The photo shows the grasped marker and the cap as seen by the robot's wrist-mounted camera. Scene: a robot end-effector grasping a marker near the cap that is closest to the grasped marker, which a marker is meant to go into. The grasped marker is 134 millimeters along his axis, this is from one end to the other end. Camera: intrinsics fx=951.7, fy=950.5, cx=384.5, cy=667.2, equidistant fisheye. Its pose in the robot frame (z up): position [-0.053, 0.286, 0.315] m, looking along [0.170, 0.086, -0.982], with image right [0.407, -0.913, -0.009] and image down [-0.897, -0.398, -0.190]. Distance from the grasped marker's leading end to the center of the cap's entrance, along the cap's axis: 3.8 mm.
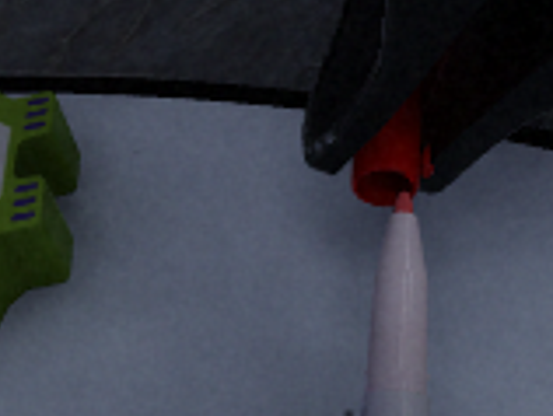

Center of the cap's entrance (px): (384, 187)
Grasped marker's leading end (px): (404, 192)
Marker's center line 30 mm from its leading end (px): (397, 379)
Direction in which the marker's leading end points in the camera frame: [0.04, -1.00, -0.08]
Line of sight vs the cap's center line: 51.0°
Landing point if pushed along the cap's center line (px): (404, 173)
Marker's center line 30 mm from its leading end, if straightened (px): (399, 360)
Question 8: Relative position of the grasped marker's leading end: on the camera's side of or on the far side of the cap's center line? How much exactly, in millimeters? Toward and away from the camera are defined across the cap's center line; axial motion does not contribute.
Camera's side, 3.7 mm
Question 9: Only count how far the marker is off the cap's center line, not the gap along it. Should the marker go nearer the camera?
No
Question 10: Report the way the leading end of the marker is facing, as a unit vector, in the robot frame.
[0.90, 0.36, 0.26]
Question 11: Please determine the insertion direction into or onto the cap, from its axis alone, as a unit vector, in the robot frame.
[0.93, 0.38, 0.02]
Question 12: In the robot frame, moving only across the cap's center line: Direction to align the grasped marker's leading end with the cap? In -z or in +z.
-z
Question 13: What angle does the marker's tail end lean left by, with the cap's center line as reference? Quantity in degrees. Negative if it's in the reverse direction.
0.1
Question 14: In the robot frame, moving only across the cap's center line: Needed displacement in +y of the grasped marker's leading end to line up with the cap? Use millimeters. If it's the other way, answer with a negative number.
2.9
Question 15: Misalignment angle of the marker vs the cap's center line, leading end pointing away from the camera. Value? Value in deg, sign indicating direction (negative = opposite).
-14.4
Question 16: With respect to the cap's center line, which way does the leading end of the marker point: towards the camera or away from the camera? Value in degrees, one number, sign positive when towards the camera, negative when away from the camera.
14.4
